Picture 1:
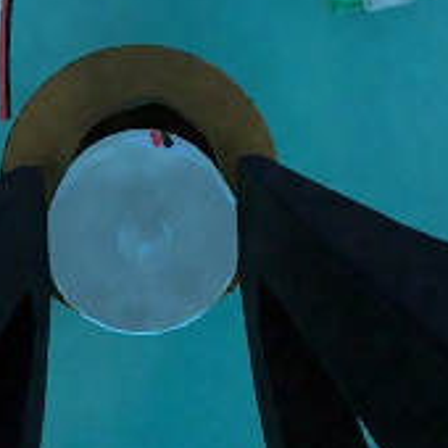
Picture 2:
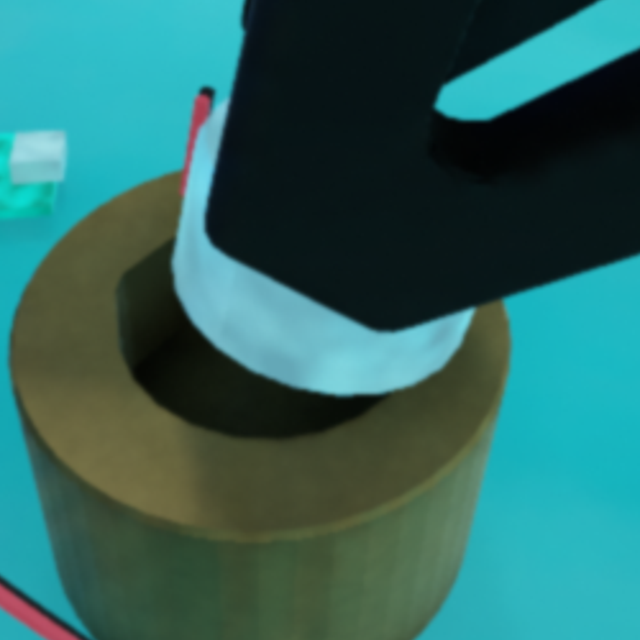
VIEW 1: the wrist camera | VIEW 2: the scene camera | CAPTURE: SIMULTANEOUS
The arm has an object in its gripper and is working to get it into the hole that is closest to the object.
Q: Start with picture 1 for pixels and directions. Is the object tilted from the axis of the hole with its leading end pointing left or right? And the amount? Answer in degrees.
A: Left, 5°

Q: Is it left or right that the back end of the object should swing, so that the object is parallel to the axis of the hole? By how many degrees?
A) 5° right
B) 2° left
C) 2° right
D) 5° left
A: D

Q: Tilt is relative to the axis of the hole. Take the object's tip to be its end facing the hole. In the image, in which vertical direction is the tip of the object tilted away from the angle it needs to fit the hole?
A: Up

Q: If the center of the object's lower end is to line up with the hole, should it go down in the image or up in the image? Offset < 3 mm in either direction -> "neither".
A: Up

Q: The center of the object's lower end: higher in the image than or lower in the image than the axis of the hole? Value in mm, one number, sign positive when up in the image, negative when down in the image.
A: -4.4
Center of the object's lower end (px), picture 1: [142, 216]
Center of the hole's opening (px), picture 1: [139, 183]
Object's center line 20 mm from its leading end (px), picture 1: [146, 263]
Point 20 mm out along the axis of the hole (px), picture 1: [127, 187]
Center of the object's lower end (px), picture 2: [323, 279]
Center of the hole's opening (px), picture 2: [267, 310]
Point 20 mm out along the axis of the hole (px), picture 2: [268, 113]
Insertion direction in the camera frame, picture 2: [-0.08, 0.77, 0.63]
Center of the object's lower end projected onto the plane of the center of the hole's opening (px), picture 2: [322, 308]
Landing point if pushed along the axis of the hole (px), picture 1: [144, 214]
